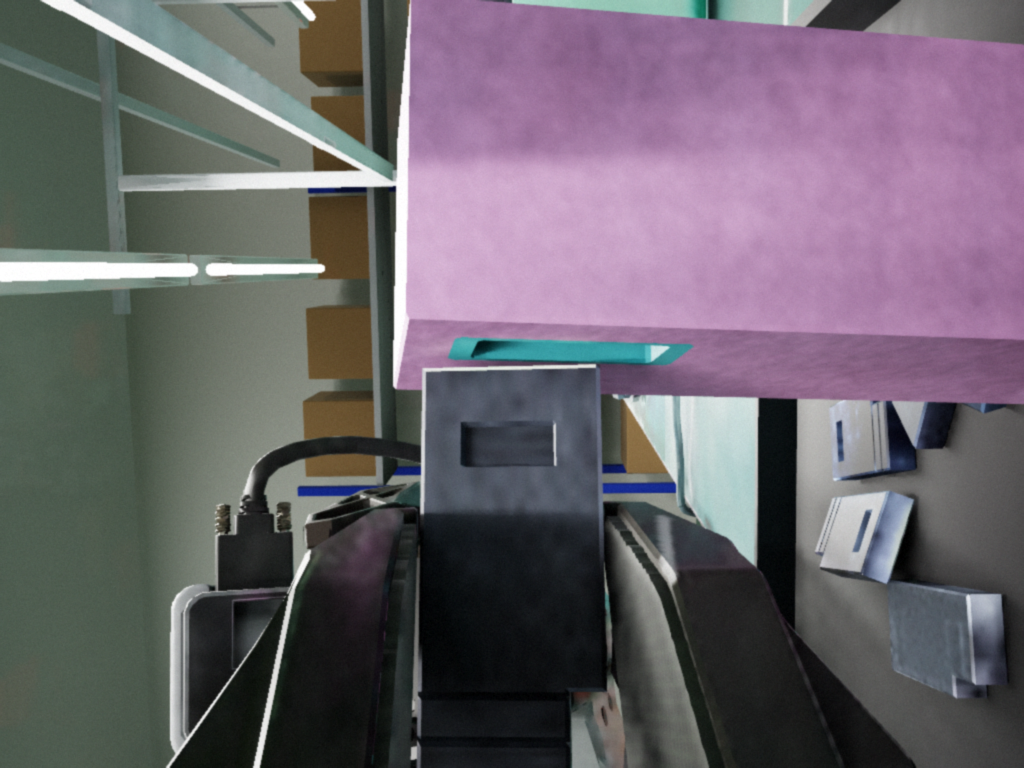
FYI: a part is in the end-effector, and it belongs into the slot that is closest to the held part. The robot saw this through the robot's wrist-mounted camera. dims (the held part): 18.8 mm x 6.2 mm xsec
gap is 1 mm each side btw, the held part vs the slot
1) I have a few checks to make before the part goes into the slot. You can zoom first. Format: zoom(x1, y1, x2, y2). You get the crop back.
zoom(300, 188, 880, 768)
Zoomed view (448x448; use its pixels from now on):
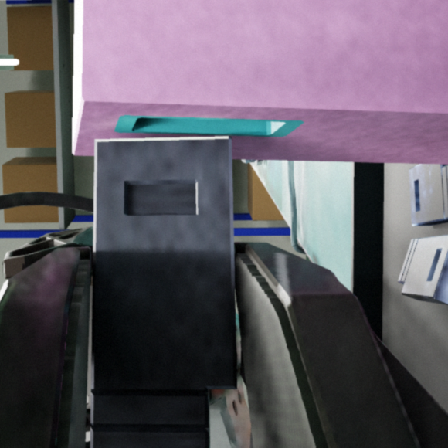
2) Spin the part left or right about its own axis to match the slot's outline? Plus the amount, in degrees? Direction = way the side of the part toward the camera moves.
Right, 13 deg
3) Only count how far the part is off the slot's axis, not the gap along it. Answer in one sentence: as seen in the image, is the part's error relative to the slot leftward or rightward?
Its error is leftward.
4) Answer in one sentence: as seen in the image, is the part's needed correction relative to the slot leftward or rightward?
Its needed correction is rightward.
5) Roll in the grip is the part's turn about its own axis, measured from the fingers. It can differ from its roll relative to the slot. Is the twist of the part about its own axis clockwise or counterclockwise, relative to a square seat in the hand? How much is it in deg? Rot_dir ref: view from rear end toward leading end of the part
Counterclockwise, 8 deg
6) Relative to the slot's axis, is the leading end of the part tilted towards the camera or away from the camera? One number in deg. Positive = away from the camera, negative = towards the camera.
0
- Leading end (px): [164, 141]
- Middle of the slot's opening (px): [207, 126]
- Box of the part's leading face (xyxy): [94, 135, 231, 147]
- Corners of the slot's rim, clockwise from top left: [137, 117], [286, 122], [270, 135], [131, 131]
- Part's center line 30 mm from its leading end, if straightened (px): [165, 363]
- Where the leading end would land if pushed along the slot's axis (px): [164, 126]
